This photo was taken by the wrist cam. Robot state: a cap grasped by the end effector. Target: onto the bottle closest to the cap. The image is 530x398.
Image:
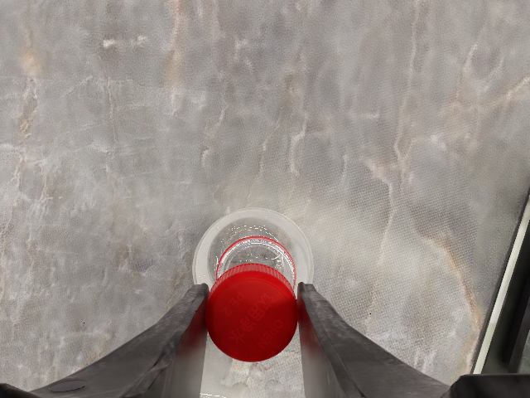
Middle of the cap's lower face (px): [251, 307]
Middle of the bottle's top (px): [256, 278]
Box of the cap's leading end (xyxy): [207, 262, 296, 351]
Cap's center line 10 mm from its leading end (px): [251, 317]
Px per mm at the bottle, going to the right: 3.1

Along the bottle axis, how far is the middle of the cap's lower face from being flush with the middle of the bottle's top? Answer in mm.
Unclear from nearly end-on: probably 0 to 7 mm. A side view would help.
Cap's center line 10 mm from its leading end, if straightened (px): [252, 311]
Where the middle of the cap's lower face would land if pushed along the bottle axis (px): [251, 305]

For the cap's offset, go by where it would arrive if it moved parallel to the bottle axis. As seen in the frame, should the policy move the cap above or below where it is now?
Above

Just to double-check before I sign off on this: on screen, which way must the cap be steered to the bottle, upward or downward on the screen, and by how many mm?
Upward, 8.8 mm

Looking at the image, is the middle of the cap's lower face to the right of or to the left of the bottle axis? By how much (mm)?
Left, 1.6 mm

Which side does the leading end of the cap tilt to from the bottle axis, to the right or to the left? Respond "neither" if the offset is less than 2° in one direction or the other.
neither

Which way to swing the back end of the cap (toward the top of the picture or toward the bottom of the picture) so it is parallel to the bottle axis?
Up

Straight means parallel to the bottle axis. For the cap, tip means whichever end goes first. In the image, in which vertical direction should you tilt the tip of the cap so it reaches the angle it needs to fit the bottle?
Down
